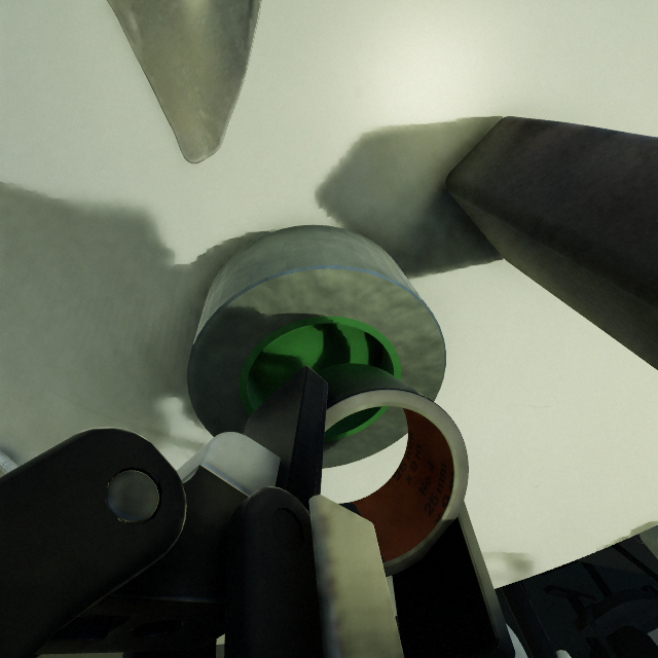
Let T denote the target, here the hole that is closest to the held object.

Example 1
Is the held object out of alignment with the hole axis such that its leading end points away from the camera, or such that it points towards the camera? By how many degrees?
away, 22 deg
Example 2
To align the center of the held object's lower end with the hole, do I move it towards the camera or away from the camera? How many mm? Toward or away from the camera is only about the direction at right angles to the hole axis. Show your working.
Leading end at (346, 441), hole at (322, 386)
Gap along the axis ≈ 25.8 mm
Pushed straight in, it lands at (333, 383)
Its miss has a component of 0.7 px towards the camera
Scale that way ≈ 2.21 px/mm
Offset = 0.7 / 2.21 = 0.3 mm
So: away, 0.3 mm
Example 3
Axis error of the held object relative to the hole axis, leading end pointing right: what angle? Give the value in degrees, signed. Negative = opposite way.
-10
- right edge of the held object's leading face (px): (419, 419)
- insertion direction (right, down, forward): [-0.13, -0.53, 0.84]
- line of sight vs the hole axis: 41 deg
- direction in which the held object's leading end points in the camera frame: [-0.24, -0.14, 0.96]
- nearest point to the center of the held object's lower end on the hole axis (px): (332, 444)
